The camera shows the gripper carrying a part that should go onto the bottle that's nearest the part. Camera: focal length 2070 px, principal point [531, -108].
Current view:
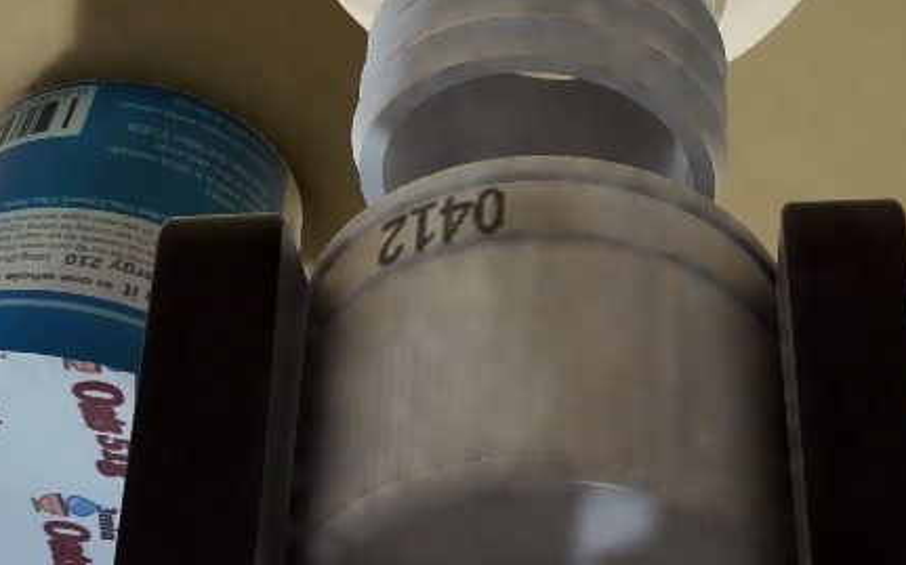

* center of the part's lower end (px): [546, 338]
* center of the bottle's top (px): [536, 183]
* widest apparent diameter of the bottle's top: 357 px
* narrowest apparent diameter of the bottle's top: 242 px
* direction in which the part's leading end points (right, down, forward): [0.02, -0.57, 0.82]
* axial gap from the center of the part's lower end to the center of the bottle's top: 13 mm
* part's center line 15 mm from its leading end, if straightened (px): [531, 539]
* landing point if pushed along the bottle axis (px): [558, 185]
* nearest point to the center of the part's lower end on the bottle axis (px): [523, 335]
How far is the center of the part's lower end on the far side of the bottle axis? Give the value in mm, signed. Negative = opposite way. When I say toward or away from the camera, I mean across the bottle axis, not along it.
0
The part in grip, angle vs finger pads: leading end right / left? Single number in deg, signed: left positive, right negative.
0
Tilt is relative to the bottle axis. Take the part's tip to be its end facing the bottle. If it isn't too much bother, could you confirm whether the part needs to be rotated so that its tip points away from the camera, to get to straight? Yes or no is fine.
No
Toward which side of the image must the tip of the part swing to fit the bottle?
Right
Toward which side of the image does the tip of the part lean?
Left
